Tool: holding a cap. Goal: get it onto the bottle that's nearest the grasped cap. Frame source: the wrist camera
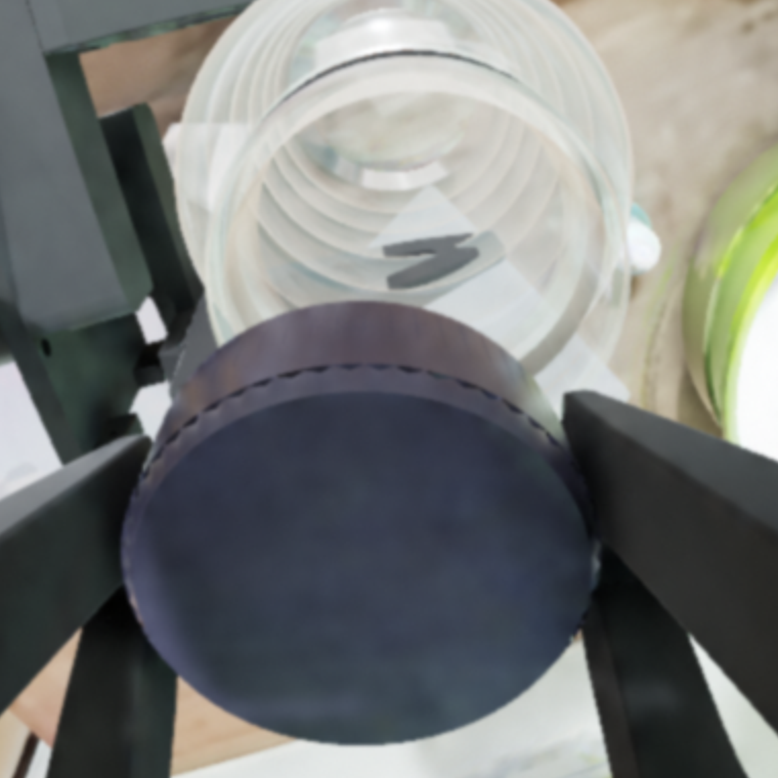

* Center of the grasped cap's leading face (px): (361, 500)
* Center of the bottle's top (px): (419, 290)
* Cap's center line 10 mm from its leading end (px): (361, 568)
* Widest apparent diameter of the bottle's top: 428 px
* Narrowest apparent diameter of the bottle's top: 399 px
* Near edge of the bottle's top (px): (419, 69)
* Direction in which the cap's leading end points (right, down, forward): [-0.02, -0.49, 0.87]
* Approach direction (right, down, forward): [0.01, -0.50, 0.87]
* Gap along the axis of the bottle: 3.0 mm
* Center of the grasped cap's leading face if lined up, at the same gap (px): (421, 302)
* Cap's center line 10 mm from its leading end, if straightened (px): (357, 569)
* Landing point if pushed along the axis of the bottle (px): (361, 482)
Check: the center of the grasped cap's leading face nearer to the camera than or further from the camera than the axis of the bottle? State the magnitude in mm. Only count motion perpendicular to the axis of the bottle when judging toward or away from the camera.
Further, 19.1 mm
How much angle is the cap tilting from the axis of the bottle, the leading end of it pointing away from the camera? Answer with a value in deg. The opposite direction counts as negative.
0
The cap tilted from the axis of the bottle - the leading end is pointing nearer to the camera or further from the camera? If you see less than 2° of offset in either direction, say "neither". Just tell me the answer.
neither
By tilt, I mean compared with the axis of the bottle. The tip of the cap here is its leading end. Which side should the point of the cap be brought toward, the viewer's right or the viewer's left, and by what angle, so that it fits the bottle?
The viewer's right, 2°
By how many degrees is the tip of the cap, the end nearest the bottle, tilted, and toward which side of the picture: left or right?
2° to the left
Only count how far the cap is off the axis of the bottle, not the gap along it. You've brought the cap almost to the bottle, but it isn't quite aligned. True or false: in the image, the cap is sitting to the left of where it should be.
True
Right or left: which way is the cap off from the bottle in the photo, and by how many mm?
Left, 5.3 mm
